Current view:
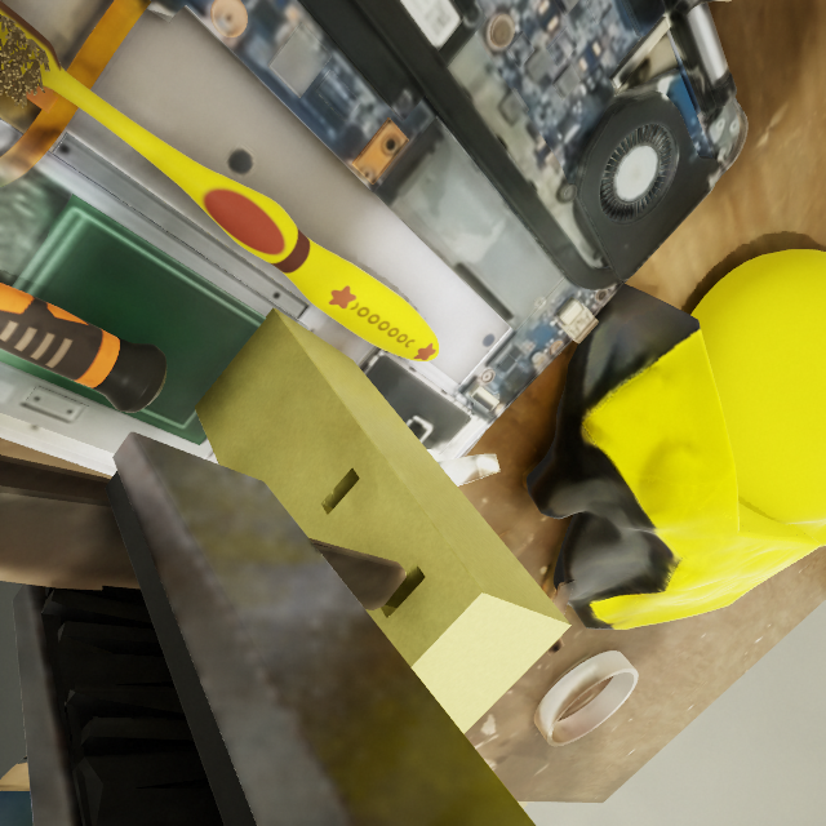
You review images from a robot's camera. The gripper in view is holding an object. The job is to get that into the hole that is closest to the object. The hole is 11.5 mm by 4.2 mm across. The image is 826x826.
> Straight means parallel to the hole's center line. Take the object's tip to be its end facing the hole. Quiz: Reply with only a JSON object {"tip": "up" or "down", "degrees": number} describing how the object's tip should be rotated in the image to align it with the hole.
{"tip": "down", "degrees": 4}

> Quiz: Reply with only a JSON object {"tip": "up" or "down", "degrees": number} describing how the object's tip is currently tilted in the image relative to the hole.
{"tip": "up", "degrees": 4}

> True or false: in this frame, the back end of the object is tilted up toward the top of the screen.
False

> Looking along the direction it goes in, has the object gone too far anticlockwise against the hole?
Yes

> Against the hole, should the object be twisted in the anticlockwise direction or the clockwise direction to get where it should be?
clockwise

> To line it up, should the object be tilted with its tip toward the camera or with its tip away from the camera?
Tilt it 7° with its tip toward the camera.

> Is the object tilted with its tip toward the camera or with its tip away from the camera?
It's tilted 7° with its tip away from the camera.
